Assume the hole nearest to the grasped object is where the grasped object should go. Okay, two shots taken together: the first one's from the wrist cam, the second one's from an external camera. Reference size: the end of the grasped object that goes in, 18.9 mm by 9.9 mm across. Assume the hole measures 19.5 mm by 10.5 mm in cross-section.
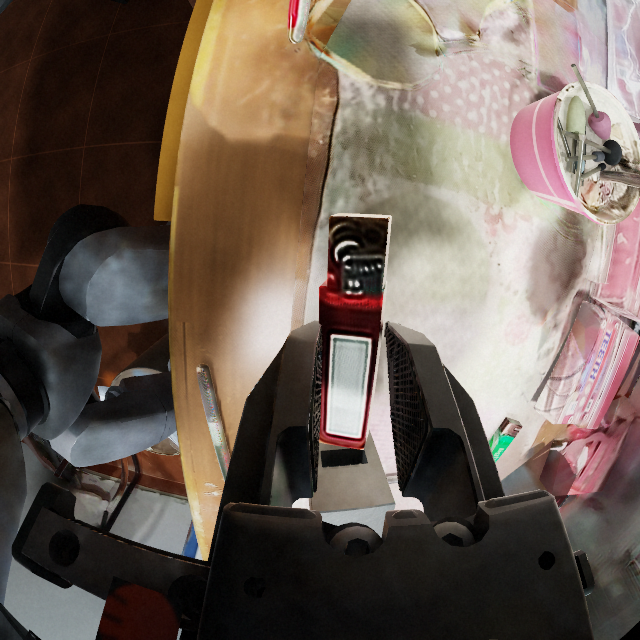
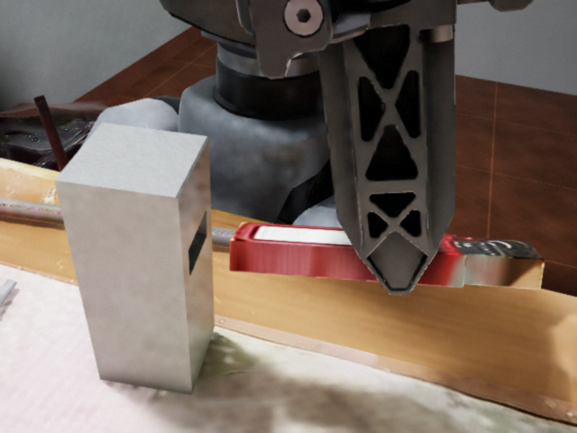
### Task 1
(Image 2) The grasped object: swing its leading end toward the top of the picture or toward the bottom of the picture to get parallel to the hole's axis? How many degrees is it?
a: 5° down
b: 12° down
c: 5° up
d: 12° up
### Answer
c

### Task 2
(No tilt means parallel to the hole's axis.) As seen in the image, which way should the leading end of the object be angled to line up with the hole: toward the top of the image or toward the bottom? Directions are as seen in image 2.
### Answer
top

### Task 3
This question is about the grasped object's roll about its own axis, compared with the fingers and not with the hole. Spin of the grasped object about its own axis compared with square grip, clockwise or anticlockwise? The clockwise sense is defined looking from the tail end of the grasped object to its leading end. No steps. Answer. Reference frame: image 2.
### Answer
Clockwise

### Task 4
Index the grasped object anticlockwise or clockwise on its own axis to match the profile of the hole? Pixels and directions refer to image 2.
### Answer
Anticlockwise

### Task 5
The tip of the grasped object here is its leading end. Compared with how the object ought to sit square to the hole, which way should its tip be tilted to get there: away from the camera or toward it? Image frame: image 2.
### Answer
Toward it

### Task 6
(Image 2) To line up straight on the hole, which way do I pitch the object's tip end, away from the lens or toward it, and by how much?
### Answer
Toward the lens, 4°
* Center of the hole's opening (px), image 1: (343, 457)
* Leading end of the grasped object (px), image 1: (343, 439)
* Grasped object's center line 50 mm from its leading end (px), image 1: (349, 332)
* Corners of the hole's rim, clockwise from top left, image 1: (319, 450), (363, 447), (368, 463), (322, 467)
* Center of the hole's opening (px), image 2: (198, 242)
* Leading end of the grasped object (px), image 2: (233, 245)
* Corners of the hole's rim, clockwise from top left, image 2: (206, 209), (207, 235), (189, 276), (188, 250)
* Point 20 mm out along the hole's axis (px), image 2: (262, 252)
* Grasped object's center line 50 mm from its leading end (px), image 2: (400, 256)
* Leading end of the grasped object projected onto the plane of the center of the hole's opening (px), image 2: (198, 240)
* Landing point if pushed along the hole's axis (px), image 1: (342, 458)

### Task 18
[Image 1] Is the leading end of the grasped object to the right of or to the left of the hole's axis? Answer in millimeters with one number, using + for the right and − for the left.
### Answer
-1
